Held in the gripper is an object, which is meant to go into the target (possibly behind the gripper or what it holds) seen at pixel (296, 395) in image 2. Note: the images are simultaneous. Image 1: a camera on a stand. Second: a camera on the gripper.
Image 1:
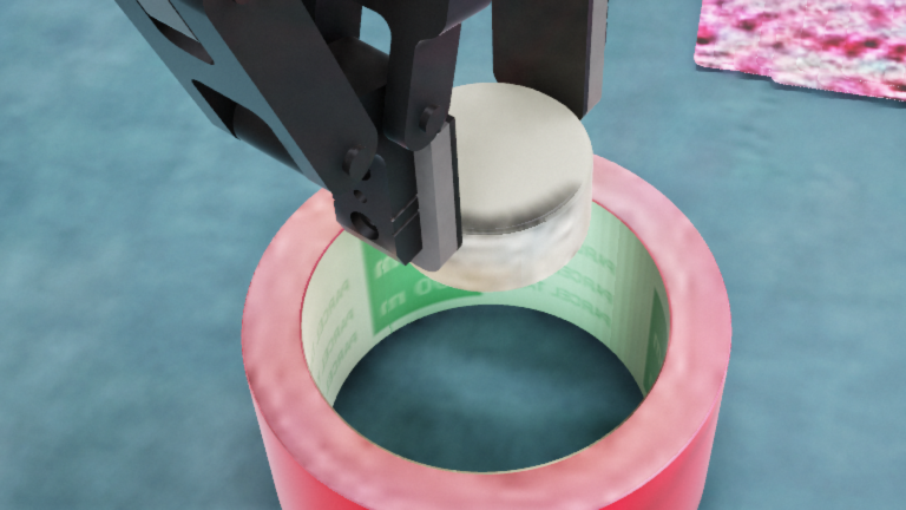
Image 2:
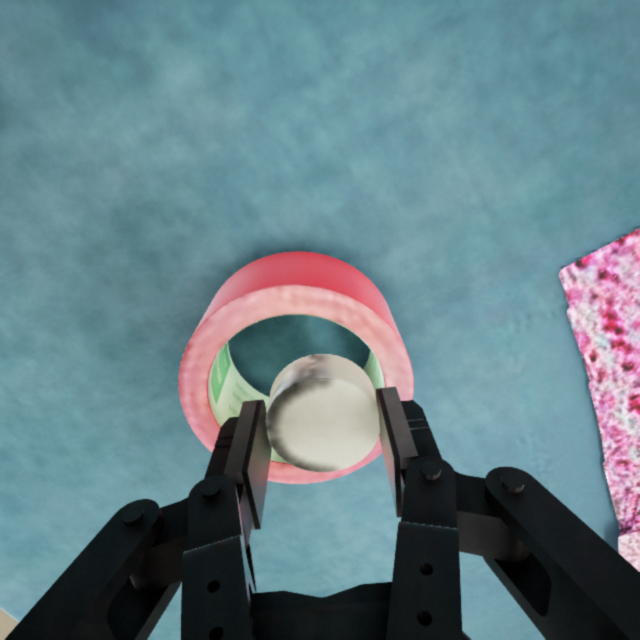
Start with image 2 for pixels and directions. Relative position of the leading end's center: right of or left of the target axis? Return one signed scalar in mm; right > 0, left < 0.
+10

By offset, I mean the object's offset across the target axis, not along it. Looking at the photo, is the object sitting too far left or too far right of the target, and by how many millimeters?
Too far right, 10 mm

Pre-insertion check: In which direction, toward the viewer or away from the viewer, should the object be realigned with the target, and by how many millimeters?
Away from the viewer, 8 mm

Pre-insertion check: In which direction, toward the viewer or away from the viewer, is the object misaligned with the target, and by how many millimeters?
Toward the viewer, 8 mm

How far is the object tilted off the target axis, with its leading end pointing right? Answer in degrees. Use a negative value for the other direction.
0
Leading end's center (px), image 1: (490, 215)
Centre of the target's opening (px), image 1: (485, 310)
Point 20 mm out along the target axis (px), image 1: (483, 249)
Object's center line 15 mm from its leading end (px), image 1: (487, 164)
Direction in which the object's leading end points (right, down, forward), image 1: [0.05, 0.63, 0.77]
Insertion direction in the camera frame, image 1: [0.04, 0.63, 0.78]
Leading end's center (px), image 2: (322, 399)
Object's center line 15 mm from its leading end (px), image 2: (323, 423)
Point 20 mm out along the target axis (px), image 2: (294, 425)
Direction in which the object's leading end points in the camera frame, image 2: [-0.01, -0.39, 0.92]
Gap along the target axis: 14 mm
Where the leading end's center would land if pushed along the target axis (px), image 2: (321, 379)
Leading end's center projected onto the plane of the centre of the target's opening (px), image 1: (491, 259)

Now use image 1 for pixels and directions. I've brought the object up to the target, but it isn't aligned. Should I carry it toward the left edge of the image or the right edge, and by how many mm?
The left edge, 2 mm
